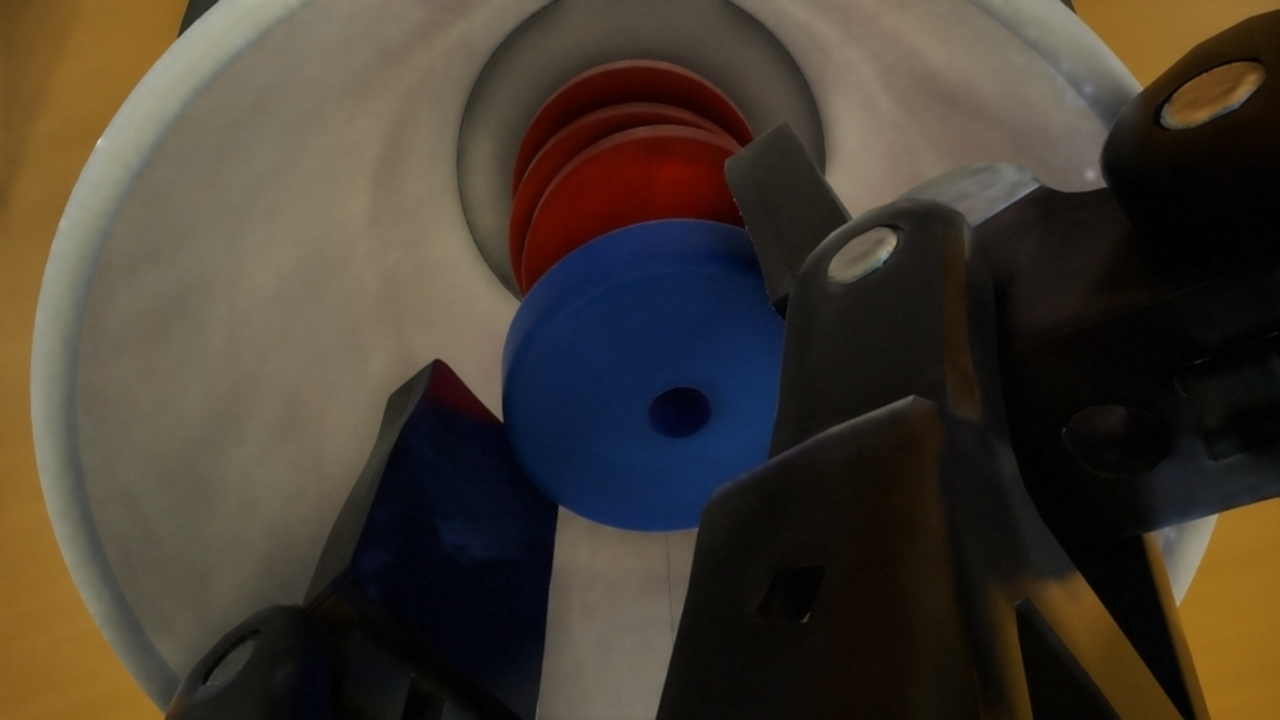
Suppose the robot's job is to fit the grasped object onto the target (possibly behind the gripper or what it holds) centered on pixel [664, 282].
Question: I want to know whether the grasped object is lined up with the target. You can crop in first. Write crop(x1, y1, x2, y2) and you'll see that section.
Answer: crop(390, 50, 1030, 690)
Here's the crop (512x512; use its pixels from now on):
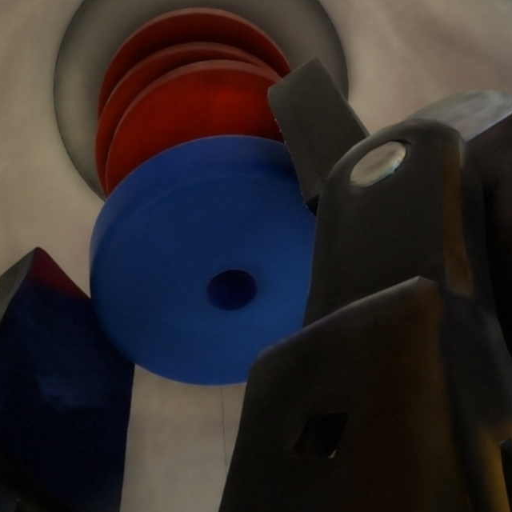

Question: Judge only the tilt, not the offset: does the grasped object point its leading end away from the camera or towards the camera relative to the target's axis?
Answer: Towards

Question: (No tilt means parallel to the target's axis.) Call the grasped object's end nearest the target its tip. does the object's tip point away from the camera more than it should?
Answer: no

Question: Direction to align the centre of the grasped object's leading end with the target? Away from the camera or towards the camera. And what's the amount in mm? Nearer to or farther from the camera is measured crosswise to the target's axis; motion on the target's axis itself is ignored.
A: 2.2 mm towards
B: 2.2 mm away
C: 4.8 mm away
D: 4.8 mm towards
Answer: A

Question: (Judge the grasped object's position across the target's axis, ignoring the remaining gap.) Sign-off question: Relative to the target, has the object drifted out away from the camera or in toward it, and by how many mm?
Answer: Out away from the camera, 2.2 mm

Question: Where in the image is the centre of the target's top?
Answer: [219, 185]

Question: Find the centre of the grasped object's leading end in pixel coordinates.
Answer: [221, 247]

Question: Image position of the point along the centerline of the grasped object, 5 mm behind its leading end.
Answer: [226, 268]

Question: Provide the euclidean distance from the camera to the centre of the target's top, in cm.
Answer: 13.6 cm

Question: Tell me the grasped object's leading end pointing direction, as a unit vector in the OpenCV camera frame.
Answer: [-0.12, -0.58, 0.81]

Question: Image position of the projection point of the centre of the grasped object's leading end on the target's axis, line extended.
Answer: [221, 232]

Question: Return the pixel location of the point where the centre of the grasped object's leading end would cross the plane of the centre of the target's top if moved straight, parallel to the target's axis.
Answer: [219, 198]

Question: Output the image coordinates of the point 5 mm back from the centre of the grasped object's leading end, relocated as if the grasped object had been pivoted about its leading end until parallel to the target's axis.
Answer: [221, 262]
